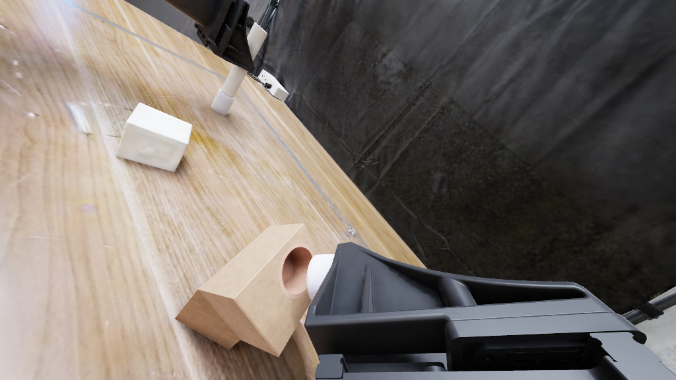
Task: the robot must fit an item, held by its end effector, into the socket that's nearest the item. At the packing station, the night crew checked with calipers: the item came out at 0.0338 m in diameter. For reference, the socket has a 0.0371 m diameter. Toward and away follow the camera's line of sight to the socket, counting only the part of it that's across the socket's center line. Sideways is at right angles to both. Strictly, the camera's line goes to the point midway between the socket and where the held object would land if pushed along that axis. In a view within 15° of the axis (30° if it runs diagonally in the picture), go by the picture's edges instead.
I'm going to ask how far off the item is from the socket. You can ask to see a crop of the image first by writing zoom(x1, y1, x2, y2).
zoom(240, 200, 360, 320)
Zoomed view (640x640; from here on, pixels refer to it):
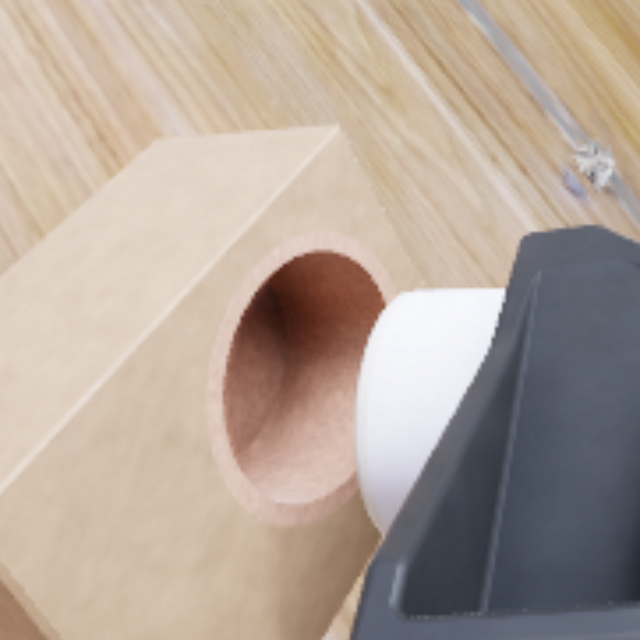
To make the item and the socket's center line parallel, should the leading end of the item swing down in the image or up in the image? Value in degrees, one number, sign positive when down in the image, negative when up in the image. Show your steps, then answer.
Leading end at [405, 411]
10 mm back along its center line: [469, 412]
If it were straight, that would be at [460, 417]
The difference has a component of 6.2 px up in the image
At about 7.64 px/mm, that's 6.2 / 7.64 = 0.8 mm
Its rear end leans asin(0.8 / 10) = 5° that way, so its leading end points down in the image
=> -5
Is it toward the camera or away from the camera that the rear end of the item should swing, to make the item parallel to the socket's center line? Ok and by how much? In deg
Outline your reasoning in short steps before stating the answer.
Leading end at [405, 411]
10 mm back along its center line: [469, 412]
If it were straight, that would be at [460, 417]
The difference has a component of 10.6 px away from the camera
At about 4.21 px/mm, that's 10.6 / 4.21 = 2.5 mm
Its rear end leans asin(2.5 / 10) = 14° that way, so its leading end points toward the camera
=> 14° toward
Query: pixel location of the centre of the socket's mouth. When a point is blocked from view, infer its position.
[316, 372]
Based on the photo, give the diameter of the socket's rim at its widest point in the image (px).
256
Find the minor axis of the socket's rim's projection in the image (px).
167
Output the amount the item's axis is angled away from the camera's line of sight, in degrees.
65
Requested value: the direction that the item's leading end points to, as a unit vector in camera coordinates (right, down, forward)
[-0.94, 0.12, 0.31]
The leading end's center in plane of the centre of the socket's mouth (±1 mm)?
no
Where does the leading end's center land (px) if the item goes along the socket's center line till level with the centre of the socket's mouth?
[313, 401]
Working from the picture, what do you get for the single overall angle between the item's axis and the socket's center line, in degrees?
15
